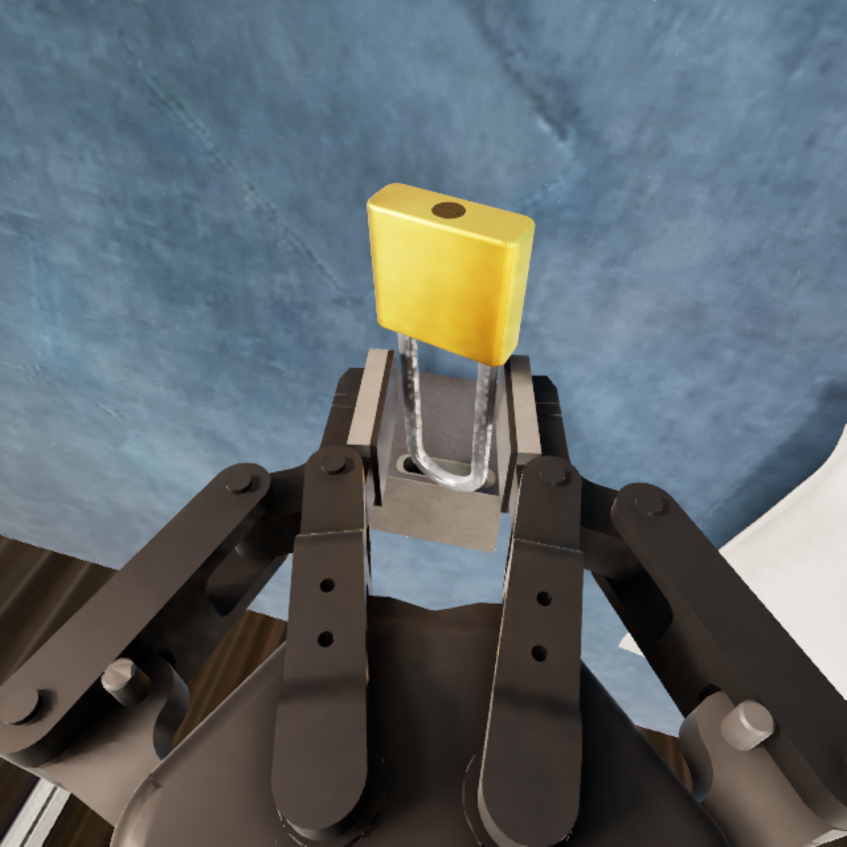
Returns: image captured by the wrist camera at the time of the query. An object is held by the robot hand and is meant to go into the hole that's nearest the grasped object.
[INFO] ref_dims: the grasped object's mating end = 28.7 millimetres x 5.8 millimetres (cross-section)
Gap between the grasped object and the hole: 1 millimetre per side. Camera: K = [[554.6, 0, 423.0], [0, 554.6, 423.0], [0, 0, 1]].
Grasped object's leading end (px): x=446, y=483
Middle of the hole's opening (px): x=445, y=469
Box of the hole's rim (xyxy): [403, 456, 488, 484]
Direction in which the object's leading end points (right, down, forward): [0.01, 0.66, 0.75]
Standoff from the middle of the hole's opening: 2.3 mm
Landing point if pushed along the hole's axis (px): x=445, y=487

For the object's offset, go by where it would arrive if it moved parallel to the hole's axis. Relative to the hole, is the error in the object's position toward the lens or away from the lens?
Toward the lens

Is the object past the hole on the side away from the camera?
No

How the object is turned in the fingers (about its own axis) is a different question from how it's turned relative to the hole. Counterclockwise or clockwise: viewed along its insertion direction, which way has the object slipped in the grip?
It has slipped clockwise in the grip.

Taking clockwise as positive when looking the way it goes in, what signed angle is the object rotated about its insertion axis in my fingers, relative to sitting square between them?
26°

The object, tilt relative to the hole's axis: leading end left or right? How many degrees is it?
Right, 1°

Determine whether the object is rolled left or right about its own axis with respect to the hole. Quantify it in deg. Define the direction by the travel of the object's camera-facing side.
Left, 17°

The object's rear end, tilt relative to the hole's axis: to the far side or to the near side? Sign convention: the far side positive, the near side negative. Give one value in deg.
-1
